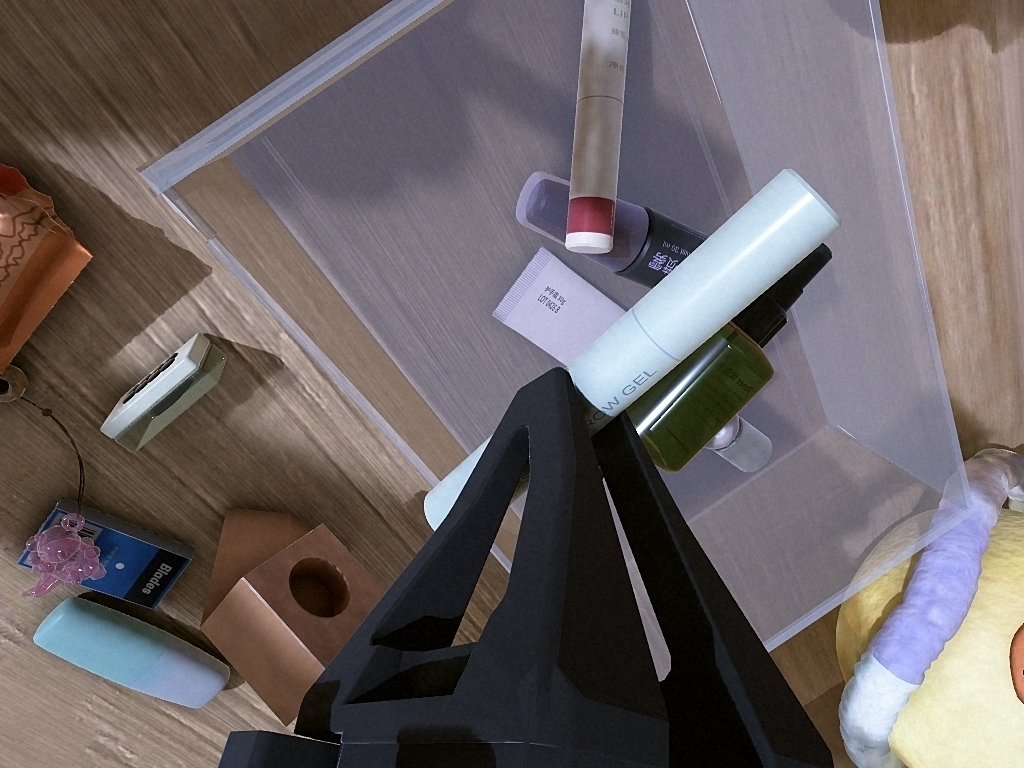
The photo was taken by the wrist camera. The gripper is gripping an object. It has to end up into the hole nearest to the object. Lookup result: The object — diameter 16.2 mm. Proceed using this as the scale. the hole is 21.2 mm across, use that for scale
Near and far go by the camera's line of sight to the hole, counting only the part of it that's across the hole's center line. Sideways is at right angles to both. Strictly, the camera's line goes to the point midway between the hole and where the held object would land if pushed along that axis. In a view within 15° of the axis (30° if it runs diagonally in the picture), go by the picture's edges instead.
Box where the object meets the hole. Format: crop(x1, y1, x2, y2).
crop(220, 338, 650, 768)
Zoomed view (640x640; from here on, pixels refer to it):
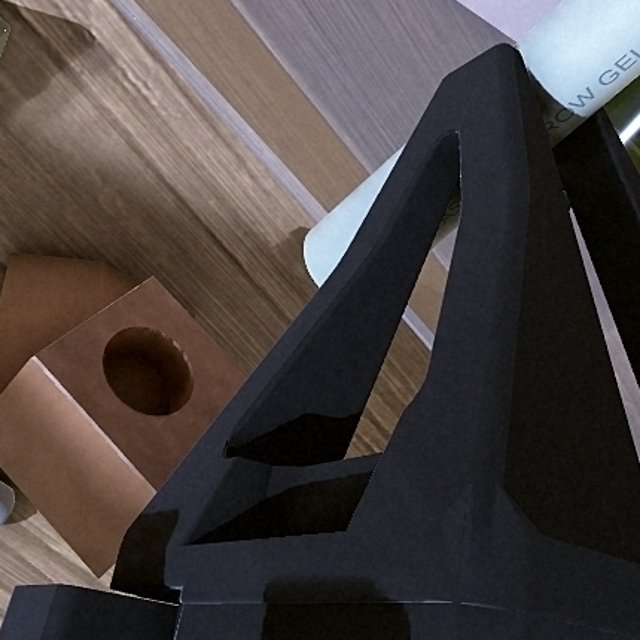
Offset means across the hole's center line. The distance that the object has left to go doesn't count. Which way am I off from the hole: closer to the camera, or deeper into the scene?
Closer to the camera.
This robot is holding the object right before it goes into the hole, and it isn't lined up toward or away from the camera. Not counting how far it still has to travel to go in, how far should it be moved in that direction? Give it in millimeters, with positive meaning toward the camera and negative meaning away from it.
-11.0 mm
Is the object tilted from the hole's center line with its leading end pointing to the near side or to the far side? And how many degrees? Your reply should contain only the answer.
Far side, 5°
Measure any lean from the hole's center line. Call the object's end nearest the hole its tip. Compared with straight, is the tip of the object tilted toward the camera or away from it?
The tip is tilted 5° away from the camera.
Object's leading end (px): (339, 265)
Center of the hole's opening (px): (149, 369)
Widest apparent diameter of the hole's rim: 100 px
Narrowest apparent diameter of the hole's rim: 80 px
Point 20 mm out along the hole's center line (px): (199, 315)
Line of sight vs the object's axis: 50°
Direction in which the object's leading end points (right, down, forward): [-0.64, 0.62, 0.46]
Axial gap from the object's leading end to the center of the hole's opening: 60.5 mm
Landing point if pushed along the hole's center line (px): (162, 444)
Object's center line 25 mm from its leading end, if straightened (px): (428, 176)
